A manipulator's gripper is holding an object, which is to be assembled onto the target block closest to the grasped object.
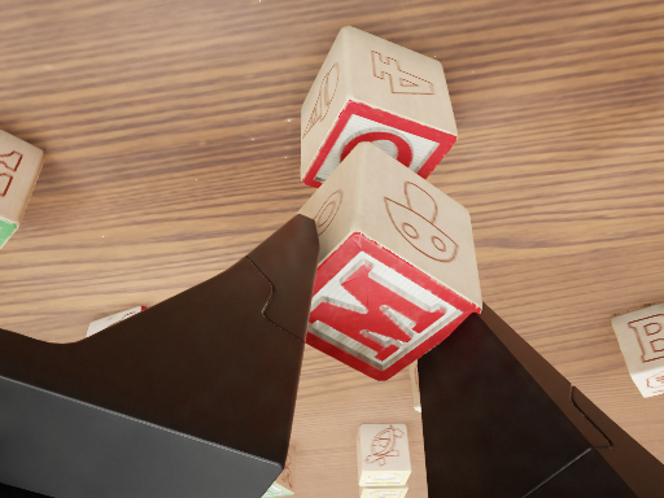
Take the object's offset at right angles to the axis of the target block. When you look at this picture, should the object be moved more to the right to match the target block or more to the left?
right
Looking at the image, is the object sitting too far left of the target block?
Yes
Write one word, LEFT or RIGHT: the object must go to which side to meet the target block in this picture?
RIGHT
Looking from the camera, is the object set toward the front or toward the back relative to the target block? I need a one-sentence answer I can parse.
It is set toward the front.
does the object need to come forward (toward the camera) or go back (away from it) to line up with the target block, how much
back, 2.1 mm
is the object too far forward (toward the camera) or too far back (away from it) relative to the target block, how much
too far forward, 2.1 mm
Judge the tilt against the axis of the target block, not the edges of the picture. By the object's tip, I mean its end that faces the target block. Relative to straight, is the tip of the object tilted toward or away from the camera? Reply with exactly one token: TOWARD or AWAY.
AWAY
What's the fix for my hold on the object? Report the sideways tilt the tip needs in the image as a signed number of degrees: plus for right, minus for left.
-5°
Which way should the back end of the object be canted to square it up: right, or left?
It should be canted right.
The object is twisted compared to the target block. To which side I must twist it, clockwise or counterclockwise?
Counterclockwise
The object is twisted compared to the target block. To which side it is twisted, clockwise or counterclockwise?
Clockwise
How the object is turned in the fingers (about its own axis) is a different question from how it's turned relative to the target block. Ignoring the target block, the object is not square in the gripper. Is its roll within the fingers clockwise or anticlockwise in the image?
Clockwise
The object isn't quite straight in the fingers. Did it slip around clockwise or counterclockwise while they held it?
It slipped around clockwise, 10 degrees.
